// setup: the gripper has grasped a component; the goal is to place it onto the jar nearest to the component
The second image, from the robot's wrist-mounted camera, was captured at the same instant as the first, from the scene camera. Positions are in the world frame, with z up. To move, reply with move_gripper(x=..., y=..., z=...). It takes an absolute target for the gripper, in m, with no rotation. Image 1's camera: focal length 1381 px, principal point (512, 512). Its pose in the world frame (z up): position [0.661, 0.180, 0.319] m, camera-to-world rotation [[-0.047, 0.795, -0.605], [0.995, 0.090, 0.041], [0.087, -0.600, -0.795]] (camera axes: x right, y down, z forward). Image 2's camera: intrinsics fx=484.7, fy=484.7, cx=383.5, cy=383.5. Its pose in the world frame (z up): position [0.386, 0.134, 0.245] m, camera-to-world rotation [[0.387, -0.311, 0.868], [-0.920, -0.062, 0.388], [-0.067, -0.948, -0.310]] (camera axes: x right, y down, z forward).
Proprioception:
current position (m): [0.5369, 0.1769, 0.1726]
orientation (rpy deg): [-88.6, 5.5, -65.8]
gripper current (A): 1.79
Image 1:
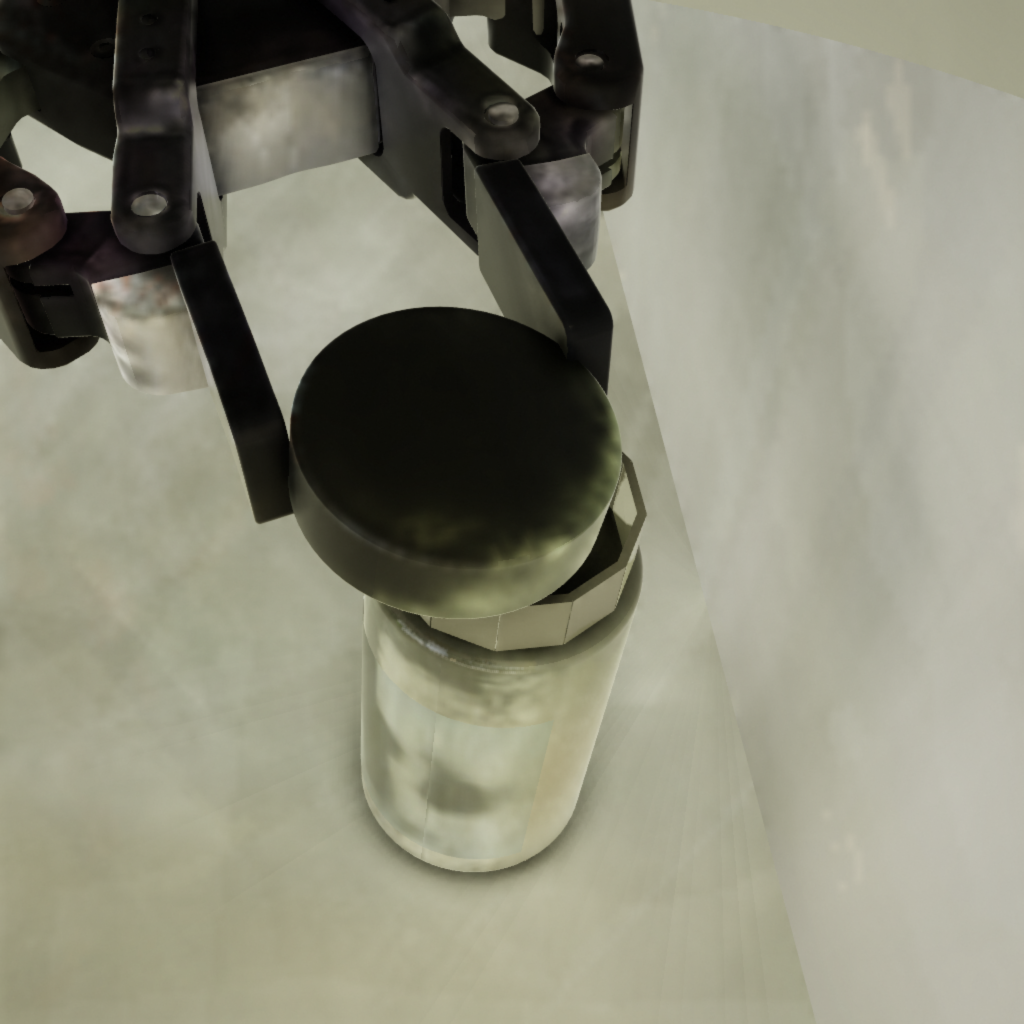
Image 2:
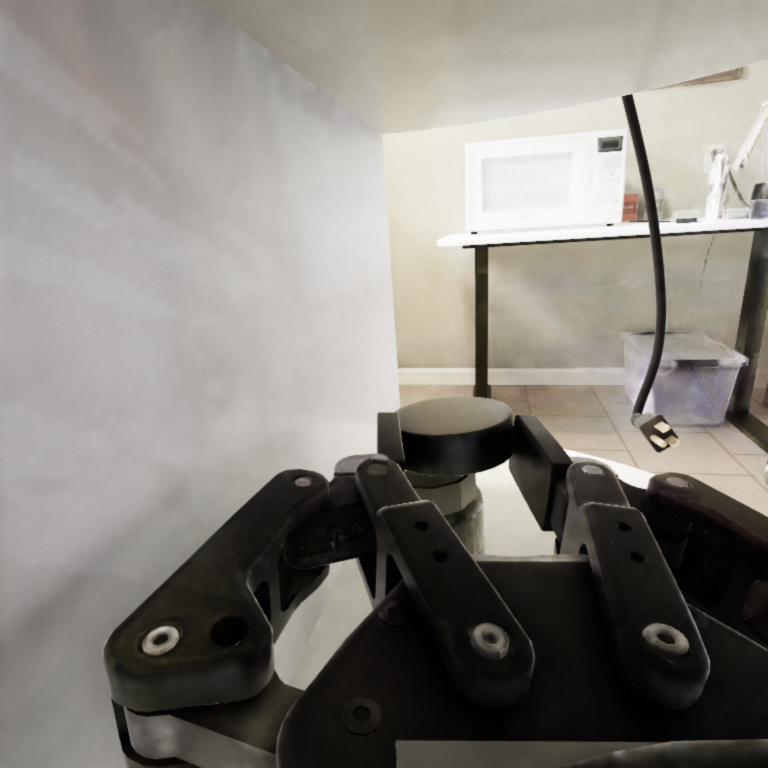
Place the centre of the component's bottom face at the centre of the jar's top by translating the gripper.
move_gripper(x=0.5340, y=0.1868, z=0.1681)
